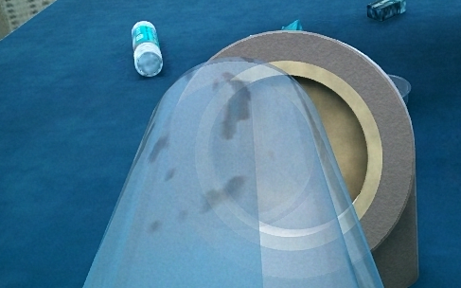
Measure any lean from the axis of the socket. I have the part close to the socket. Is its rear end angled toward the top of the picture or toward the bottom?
Bottom
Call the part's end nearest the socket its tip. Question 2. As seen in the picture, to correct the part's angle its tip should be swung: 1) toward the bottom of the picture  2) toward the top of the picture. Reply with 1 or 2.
1
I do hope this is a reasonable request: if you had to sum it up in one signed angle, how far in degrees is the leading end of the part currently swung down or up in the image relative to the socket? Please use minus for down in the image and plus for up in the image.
+14°
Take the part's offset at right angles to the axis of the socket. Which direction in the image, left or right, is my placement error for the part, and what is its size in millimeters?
Left, 13 mm
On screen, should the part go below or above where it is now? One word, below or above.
below
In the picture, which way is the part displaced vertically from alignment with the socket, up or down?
Up
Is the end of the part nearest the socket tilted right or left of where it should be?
left
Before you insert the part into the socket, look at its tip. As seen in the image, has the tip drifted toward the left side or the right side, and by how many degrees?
The left side, 14 degrees
